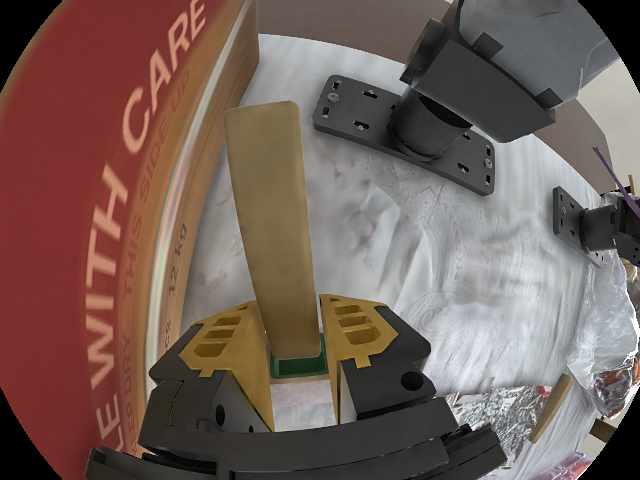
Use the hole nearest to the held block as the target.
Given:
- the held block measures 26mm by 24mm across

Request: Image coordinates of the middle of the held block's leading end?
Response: (297, 344)

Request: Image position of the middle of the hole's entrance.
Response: (299, 354)

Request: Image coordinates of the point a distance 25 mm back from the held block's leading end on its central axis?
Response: (291, 311)

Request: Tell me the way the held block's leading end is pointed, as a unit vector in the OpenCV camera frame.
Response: [0.07, 0.90, 0.42]

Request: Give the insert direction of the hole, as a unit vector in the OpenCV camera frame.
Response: [0.06, 0.89, 0.44]

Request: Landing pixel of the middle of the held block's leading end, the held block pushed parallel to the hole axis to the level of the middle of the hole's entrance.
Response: (298, 349)

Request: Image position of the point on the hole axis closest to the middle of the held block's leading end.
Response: (298, 349)

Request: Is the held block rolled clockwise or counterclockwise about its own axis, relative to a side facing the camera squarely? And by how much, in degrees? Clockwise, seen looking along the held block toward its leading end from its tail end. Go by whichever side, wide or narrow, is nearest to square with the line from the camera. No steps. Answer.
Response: 7 degrees clockwise

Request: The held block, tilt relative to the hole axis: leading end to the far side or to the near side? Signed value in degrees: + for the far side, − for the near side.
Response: -2

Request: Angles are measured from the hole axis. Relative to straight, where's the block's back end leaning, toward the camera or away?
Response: It's leaning away from the camera.

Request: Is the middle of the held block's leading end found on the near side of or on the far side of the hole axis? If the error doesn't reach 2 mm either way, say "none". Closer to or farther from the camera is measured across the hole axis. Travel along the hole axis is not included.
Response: far side

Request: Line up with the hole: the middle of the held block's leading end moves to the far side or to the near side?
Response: near side

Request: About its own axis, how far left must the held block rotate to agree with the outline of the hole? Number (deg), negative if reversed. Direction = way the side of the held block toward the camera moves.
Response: -2

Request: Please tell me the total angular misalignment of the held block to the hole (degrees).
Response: 2
